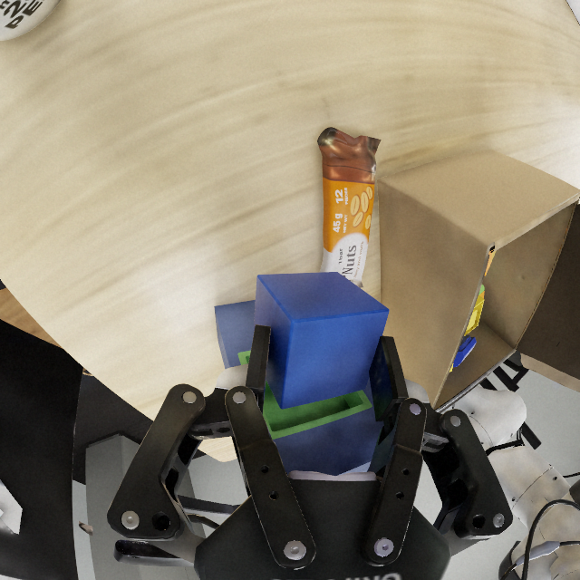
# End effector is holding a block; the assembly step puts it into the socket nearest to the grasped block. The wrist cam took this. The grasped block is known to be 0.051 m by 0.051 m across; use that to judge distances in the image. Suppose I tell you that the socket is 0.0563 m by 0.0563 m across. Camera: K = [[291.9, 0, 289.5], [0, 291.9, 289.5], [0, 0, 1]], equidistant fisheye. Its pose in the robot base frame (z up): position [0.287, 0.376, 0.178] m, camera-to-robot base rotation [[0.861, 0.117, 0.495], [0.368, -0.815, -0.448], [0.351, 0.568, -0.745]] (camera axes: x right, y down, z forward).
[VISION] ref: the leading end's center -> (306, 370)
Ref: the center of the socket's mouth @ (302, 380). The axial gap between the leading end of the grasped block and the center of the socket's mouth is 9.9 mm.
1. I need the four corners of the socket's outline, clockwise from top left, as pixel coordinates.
(245, 356), (324, 339), (363, 403), (272, 432)
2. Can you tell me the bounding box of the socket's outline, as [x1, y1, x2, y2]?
[245, 339, 363, 432]
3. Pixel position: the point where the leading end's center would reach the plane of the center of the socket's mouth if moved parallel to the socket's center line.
(304, 380)
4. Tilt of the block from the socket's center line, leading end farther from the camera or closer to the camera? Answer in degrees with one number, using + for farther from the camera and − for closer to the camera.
-12.3
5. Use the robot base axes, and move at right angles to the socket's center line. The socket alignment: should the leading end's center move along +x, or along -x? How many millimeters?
-x, 1.2 mm
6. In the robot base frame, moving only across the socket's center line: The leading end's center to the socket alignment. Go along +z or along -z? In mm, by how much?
-z, 0.9 mm
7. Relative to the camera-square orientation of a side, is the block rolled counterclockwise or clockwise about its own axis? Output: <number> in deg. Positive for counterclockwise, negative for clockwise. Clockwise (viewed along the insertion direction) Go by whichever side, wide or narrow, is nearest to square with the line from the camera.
+30.8
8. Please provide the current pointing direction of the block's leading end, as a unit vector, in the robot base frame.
[0.21, -0.96, 0.19]
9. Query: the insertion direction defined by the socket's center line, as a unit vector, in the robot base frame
[0.31, -0.95, 0.00]
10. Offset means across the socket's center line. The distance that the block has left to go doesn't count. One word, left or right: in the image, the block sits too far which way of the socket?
right
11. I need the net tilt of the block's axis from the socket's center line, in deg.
12.3°
